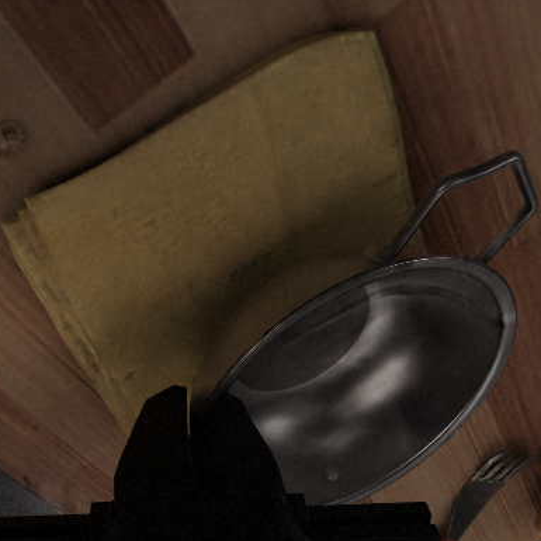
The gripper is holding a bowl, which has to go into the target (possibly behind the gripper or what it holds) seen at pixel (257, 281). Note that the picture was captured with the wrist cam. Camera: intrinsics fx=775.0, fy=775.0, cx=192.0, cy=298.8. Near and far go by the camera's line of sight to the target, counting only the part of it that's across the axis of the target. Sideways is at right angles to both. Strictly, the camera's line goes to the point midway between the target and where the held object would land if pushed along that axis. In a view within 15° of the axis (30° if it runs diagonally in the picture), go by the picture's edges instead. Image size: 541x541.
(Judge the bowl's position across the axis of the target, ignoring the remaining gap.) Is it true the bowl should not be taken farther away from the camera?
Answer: Yes
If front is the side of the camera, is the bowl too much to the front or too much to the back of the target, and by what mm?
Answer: Too much to the back, 21.7 mm.
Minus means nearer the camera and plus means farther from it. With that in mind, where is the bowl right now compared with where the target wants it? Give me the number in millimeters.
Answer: +21.7 mm
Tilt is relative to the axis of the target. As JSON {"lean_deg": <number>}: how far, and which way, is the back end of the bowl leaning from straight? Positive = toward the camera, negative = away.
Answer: {"lean_deg": -7}
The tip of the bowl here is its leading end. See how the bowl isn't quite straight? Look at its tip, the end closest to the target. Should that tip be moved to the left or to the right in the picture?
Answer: Left
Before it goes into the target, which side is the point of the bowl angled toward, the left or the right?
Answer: It's angled toward the right.
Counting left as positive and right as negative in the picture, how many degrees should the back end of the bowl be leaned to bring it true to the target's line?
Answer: -5°
